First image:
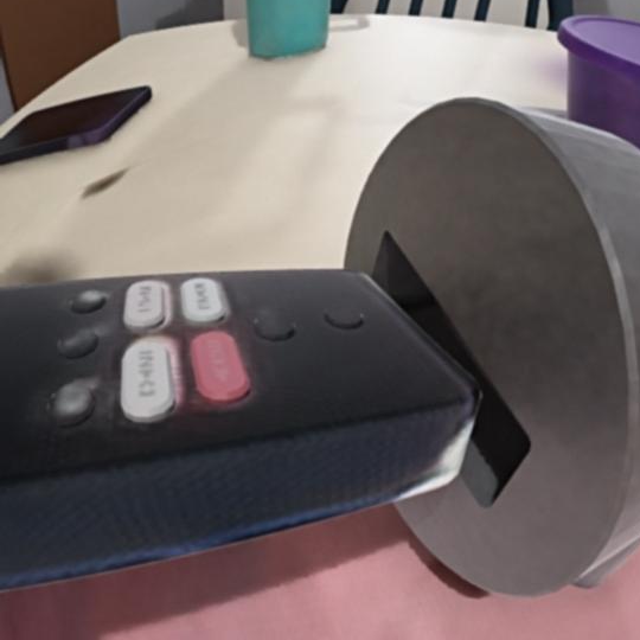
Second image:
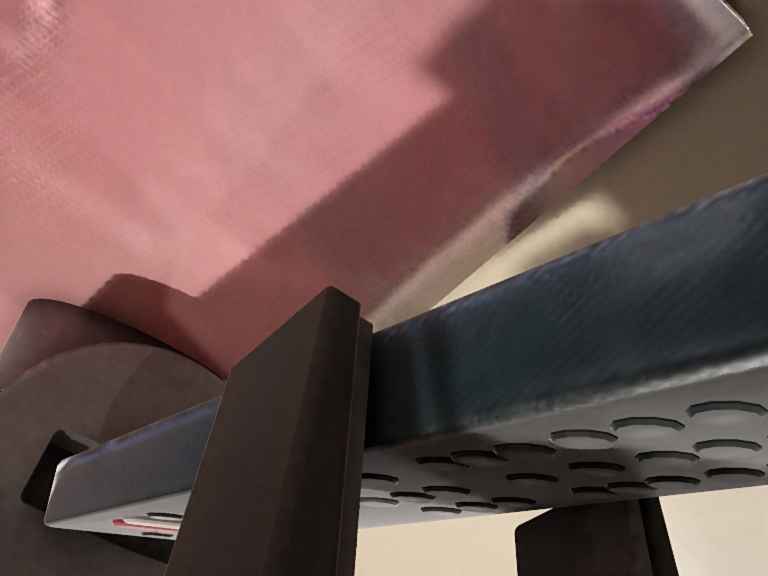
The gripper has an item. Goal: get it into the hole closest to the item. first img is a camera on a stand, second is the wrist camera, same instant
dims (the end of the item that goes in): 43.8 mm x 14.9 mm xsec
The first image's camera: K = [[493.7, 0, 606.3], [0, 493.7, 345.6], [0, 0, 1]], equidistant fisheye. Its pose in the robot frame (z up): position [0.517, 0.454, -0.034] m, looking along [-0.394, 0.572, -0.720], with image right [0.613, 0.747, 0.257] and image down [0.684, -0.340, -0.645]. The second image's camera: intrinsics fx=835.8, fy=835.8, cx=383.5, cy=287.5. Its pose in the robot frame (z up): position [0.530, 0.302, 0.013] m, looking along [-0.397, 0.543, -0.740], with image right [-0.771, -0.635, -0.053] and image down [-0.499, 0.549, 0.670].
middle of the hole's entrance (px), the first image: (427, 359)
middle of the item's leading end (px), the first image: (407, 358)
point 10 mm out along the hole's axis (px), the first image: (370, 368)
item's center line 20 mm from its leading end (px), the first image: (281, 373)
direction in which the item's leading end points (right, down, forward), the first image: [0.63, -0.09, 0.77]
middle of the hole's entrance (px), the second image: (132, 504)
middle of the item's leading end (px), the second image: (139, 504)
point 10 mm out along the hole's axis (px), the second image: (149, 499)
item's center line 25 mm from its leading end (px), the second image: (184, 494)
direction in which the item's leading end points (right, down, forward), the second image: [-0.60, 0.28, 0.75]
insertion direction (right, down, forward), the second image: [-0.59, 0.32, 0.74]
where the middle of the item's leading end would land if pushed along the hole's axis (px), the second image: (134, 506)
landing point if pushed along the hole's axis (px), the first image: (426, 355)
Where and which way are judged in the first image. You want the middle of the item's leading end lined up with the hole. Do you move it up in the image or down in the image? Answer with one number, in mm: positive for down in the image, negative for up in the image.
0.5
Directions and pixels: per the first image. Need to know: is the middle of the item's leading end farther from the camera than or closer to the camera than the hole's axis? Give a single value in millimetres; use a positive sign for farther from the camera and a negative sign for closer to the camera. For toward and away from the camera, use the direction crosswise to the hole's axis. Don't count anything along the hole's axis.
0.1
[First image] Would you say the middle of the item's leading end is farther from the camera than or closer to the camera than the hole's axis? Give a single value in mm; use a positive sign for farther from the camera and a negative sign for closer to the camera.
0.1
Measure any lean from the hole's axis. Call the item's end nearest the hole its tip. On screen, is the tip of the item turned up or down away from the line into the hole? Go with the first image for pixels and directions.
down
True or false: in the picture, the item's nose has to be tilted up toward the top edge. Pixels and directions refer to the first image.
True
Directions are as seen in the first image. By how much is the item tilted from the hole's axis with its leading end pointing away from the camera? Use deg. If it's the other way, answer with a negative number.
1
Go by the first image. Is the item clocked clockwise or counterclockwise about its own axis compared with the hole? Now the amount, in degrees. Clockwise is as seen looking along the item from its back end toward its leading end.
16 degrees counterclockwise
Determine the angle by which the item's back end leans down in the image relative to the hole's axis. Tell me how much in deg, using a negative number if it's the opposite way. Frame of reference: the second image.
2
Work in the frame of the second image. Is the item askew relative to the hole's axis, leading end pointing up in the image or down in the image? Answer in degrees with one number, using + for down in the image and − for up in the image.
-2
